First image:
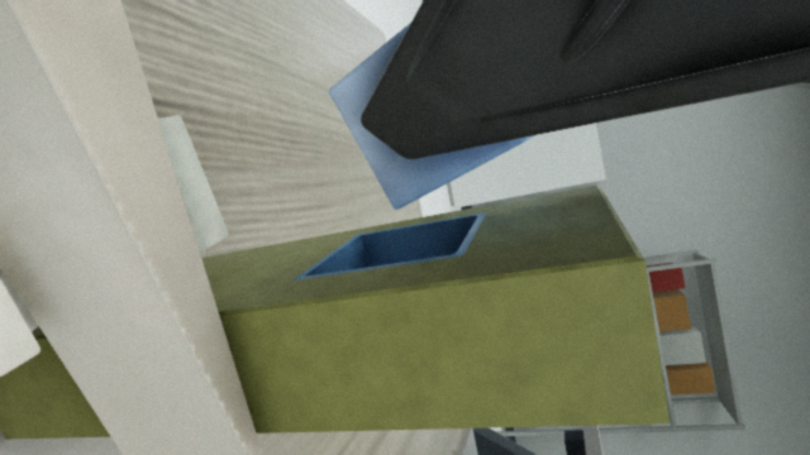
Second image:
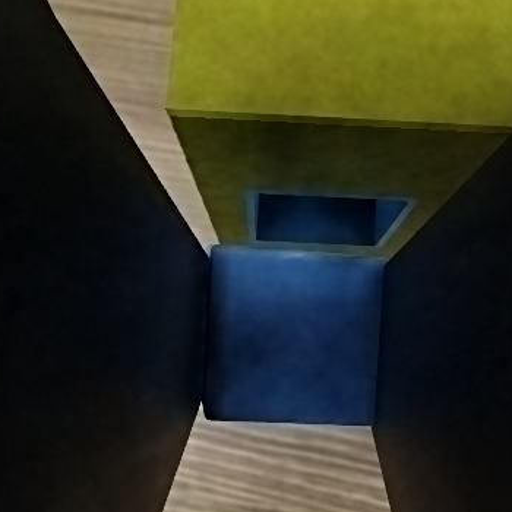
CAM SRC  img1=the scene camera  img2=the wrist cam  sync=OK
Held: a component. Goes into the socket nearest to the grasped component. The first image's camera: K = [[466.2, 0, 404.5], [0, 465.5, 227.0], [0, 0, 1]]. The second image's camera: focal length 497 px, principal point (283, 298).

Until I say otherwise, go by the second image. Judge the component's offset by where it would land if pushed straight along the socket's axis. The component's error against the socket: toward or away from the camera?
Toward

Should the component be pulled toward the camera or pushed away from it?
pushed

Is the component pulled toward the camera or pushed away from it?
pulled

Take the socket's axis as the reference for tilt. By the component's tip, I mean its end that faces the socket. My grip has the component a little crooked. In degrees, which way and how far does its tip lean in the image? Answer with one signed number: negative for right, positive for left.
-2.0°

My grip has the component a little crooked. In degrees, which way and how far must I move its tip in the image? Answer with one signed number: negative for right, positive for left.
2.0°

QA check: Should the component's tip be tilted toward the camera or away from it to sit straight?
The tip should be tilted 15.8° away from the camera.

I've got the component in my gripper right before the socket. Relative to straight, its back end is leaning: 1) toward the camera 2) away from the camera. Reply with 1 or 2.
2

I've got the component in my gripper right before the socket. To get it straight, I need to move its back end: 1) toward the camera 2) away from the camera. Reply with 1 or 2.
1

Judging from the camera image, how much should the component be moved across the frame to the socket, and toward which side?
6.8 mm toward the right

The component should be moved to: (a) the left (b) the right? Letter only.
b

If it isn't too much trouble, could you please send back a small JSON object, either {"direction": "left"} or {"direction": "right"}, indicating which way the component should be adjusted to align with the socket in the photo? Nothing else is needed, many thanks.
{"direction": "right"}
